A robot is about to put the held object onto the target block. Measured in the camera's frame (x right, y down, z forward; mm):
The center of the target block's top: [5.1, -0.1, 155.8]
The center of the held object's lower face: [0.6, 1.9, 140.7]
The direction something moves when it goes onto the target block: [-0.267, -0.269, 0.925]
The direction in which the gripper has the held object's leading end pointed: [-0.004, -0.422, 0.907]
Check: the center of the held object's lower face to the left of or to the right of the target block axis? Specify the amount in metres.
left, 0.008 m
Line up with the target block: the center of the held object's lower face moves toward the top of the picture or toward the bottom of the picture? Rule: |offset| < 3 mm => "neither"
neither
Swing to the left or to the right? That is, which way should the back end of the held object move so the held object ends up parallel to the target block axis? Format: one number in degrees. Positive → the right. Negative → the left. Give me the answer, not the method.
+15
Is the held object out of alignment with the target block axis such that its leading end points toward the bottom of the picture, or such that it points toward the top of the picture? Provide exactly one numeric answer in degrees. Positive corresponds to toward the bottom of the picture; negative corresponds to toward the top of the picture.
-9
